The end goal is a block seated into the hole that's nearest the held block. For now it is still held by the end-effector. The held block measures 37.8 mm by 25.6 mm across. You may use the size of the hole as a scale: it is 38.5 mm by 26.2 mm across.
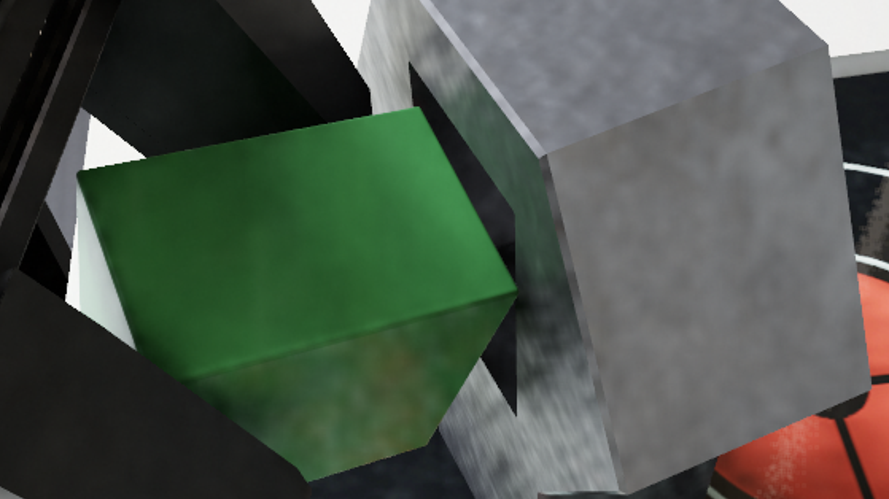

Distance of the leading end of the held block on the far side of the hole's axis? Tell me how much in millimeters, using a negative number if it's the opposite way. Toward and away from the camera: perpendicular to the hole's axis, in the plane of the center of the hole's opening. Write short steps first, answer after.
Leading end at (424, 288), hole at (465, 249)
Gap along the axis ≈ 5.7 mm
Pushed straight in, it lands at (467, 271)
Its miss has a component of 6.1 px to the far side
Scale that way ≈ 2.05 px/mm
Offset = 6.1 / 2.05 = 3.0 mm
So: 3.0

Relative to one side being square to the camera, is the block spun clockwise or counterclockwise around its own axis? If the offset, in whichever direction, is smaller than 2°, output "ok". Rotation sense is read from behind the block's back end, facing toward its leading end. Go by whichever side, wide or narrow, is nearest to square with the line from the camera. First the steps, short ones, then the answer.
Across its leading end, its midline runs from (383, 205) to (469, 378)
Square to the camera, that would run from (398, 185) to (450, 391)
So it's rolled about 27° counterclockwise
So: counterclockwise

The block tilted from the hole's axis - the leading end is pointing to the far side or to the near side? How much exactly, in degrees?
far side, 13°

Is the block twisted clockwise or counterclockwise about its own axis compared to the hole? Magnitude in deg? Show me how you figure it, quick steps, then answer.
Across its leading end, its midline runs from (383, 205) to (469, 378)
Matched to the hole, that would run from (379, 220) to (474, 365)
So it's rolled about 12° clockwise
So: clockwise, 12°

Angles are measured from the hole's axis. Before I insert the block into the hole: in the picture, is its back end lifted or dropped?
Lifted

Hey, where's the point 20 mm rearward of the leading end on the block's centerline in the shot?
(270, 327)

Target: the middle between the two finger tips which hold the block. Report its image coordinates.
(286, 354)
